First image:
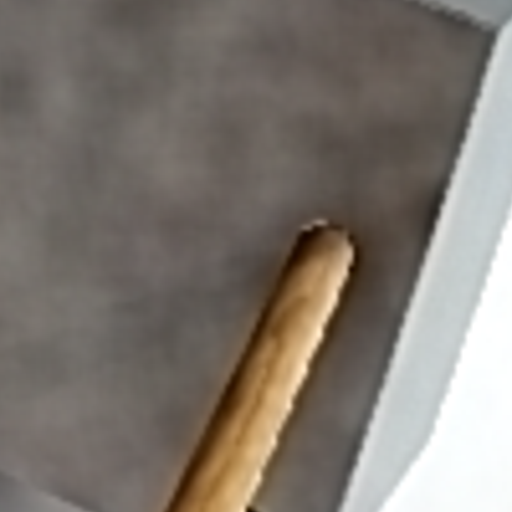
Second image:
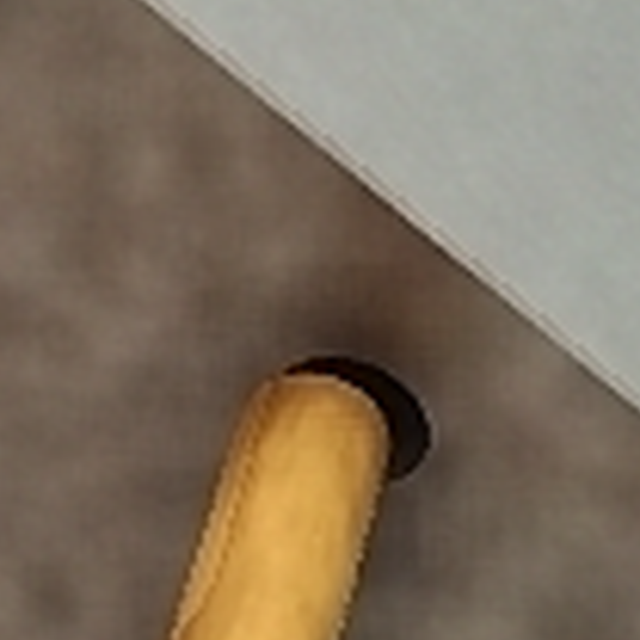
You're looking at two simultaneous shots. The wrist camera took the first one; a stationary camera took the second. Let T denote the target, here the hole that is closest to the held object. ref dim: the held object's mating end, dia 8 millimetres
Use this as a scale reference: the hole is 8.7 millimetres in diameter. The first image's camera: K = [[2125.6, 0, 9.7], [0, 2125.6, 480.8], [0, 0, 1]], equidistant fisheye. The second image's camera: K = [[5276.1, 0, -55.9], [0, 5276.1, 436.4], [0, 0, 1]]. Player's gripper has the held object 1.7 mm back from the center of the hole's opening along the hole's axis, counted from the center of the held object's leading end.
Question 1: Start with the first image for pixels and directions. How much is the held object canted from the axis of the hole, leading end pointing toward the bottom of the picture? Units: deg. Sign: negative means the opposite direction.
-4
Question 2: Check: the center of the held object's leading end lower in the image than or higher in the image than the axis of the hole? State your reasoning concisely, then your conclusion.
Leading end at [325, 247], hole at [326, 252]
Gap along the axis ≈ 1.7 mm
Pushed straight in, it lands at [330, 242]
Its miss has a component of 10.5 px toward the top of the picture
Scale that way ≈ 6.65 px/mm
Offset = 10.5 / 6.65 = 1.6 mm
Answer: Higher
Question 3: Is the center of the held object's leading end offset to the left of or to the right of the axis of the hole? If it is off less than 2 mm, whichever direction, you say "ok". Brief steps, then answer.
Leading end at [325, 247], hole at [326, 252]
Gap along the axis ≈ 1.7 mm
Pushed straight in, it lands at [330, 242]
Its miss has a component of 3.4 px to the right
Scale that way ≈ 6.92 px/mm
Offset = 3.4 / 6.92 = 0.5 mm
Answer: ok
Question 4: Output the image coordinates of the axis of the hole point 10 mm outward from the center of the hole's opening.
[300, 278]
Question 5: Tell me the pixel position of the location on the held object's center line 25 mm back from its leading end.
[287, 332]
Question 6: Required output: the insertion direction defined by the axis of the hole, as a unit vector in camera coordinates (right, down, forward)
[0.46, -0.44, 0.77]
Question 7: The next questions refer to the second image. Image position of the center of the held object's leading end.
[319, 421]
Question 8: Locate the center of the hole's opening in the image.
[350, 421]
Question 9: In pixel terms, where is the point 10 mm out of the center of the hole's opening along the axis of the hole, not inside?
[294, 544]
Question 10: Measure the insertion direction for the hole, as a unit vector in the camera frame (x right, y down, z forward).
[0.34, -0.64, 0.69]
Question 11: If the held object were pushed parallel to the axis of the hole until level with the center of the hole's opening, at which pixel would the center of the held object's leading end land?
[328, 400]
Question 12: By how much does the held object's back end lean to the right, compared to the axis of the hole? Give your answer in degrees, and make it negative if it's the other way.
5
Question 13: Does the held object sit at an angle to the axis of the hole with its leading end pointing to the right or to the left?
Left
